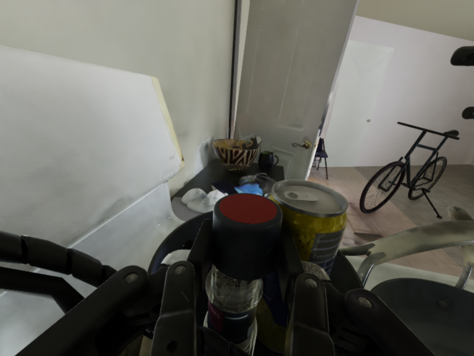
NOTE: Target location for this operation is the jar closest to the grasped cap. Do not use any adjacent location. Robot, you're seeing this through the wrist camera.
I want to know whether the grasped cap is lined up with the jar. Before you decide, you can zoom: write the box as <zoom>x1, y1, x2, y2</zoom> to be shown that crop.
<zoom>180, 180, 330, 330</zoom>
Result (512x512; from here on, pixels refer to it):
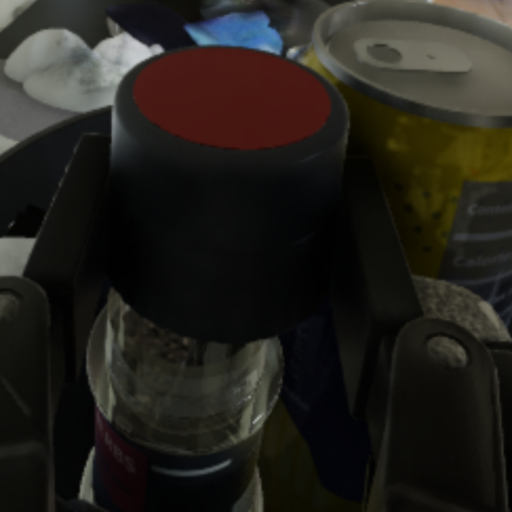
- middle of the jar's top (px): (190,302)
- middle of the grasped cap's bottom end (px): (217,246)
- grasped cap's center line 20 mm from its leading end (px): (225,158)
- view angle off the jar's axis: 42.3°
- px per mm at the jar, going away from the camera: 4.1
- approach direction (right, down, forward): [-0.07, 0.92, 0.38]
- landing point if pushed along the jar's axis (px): (211,304)
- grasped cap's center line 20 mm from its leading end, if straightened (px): (226,160)
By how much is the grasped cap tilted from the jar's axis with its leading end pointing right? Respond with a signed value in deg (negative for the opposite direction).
0.8
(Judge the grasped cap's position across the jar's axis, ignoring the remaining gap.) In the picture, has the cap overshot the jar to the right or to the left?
It has overshot to the right.
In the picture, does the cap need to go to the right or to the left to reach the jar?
It needs to go to the left.
